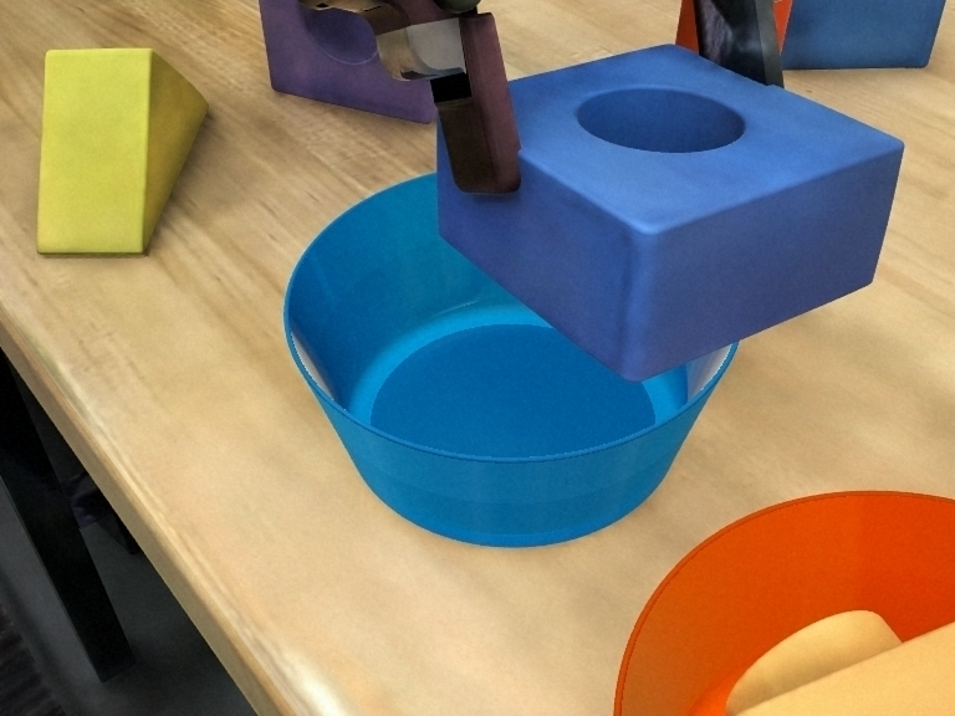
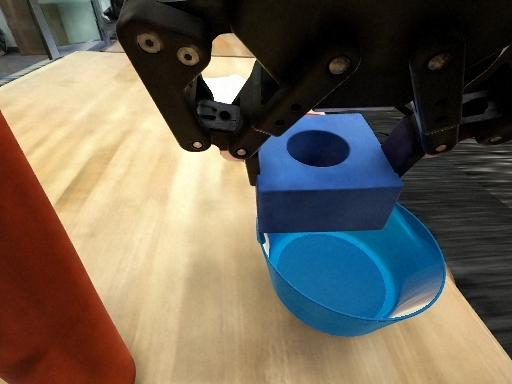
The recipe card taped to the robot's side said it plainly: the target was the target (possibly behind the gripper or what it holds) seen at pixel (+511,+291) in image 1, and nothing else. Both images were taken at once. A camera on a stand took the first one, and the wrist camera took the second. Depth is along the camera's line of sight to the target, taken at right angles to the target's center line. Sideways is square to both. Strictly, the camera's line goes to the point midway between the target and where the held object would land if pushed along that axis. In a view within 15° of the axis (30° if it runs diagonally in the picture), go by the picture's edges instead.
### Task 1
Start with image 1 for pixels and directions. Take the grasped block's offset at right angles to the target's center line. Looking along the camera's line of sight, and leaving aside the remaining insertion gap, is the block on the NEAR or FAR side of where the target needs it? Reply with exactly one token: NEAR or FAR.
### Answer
NEAR
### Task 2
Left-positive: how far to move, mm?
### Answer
34 mm
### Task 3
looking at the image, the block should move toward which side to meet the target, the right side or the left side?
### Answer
the left side
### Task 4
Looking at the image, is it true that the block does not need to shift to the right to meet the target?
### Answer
Yes
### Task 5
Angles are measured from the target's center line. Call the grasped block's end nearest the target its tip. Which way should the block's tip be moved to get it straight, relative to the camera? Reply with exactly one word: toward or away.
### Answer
away
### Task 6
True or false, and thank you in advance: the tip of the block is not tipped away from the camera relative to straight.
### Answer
True
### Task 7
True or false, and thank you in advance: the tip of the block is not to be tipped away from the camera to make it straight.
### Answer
False
